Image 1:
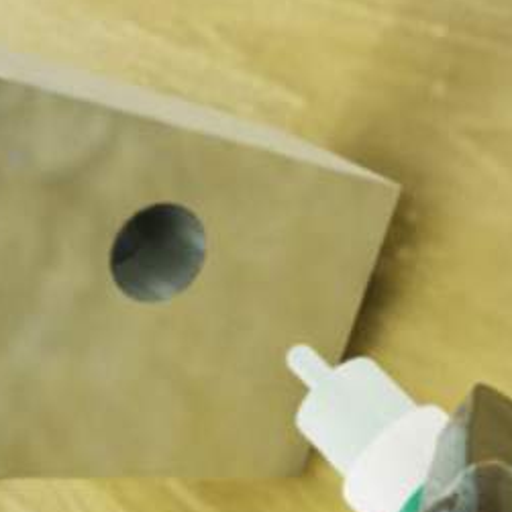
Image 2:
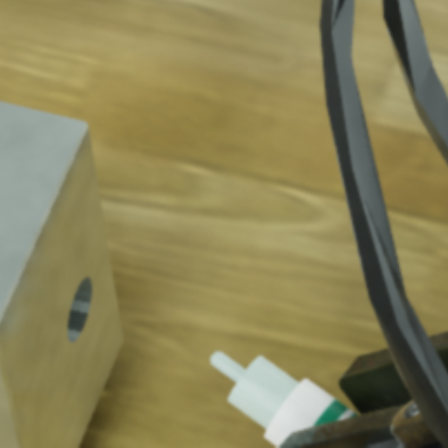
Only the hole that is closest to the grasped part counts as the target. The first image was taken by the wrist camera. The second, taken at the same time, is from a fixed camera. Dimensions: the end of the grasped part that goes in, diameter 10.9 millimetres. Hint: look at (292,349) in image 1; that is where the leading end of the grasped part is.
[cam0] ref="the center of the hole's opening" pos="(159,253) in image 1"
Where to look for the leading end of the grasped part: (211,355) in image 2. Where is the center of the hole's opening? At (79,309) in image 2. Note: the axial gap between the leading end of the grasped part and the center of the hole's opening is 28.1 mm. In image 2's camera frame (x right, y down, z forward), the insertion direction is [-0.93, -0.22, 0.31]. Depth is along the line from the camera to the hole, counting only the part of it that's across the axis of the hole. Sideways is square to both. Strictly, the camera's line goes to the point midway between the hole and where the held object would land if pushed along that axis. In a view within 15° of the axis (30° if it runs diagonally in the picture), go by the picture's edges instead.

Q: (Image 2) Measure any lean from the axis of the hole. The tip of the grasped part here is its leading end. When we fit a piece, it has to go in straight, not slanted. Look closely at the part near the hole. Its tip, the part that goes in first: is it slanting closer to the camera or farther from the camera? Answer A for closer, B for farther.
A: A
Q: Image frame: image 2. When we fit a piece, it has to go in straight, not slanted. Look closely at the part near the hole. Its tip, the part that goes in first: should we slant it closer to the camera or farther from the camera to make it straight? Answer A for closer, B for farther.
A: B
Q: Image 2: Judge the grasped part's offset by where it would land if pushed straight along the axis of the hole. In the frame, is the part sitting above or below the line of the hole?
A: Below
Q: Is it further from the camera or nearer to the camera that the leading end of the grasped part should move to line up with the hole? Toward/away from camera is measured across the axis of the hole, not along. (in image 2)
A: Nearer
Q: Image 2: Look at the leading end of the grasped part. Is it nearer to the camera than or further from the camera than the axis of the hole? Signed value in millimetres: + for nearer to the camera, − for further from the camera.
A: -0.8
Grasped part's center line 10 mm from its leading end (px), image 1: (348,407)
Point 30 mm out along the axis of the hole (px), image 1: (293,343)
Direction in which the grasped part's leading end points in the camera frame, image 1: [-0.68, -0.64, 0.35]
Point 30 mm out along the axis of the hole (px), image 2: (222,347)
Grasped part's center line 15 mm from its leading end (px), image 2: (273,399)
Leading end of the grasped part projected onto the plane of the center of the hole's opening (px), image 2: (78,319)
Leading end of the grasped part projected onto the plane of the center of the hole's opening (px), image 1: (168,265)
